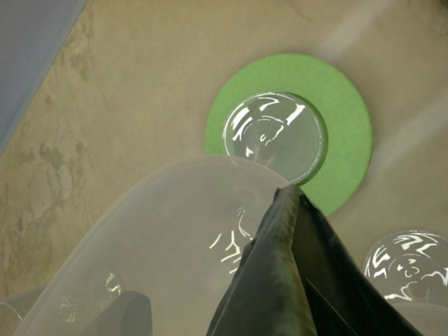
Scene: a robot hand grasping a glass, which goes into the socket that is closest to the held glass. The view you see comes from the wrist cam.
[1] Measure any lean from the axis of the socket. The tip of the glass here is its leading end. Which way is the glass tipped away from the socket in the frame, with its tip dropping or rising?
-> rising

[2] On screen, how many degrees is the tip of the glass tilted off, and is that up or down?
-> 18°, up

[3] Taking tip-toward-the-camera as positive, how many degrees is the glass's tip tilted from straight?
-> -11 degrees

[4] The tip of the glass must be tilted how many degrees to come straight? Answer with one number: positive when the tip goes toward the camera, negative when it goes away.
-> +11°
